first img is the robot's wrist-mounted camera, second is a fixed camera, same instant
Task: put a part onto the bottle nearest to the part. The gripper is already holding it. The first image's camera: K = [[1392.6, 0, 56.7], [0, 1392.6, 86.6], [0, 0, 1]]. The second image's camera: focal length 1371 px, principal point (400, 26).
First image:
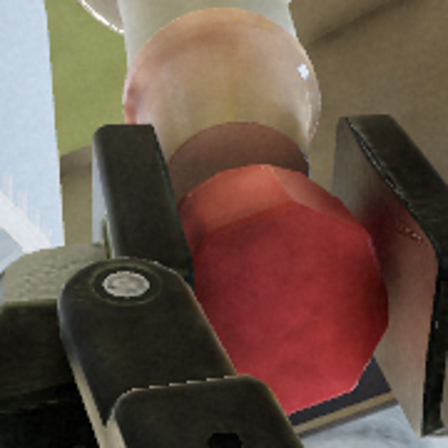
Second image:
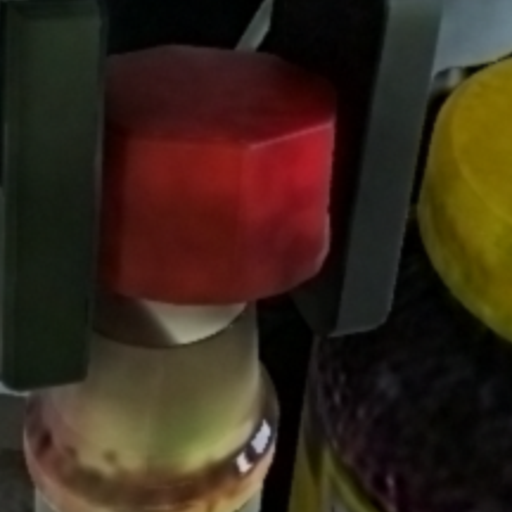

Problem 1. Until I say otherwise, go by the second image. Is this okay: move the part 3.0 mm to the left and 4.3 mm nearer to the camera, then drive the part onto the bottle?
No. That move goes the wrong way. Swing the part's tail end 15.4° nearer to the camera, pivoting on its leading end. Shift the part 3.0 mm to the left and 4.3 mm further from the camera. Then push it straight on.
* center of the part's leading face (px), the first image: (253, 264)
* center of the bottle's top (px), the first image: (236, 185)
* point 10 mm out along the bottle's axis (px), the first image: (245, 232)
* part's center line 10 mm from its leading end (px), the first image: (272, 297)
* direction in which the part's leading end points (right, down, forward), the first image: [-0.07, -0.24, 0.97]
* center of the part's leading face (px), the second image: (195, 239)
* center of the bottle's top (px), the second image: (161, 279)
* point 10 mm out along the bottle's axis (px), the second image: (165, 199)
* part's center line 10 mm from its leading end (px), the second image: (201, 136)
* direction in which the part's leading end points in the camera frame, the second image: [-0.09, 0.95, 0.29]
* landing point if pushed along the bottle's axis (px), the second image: (191, 312)
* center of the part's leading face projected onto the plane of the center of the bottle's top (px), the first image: (245, 220)
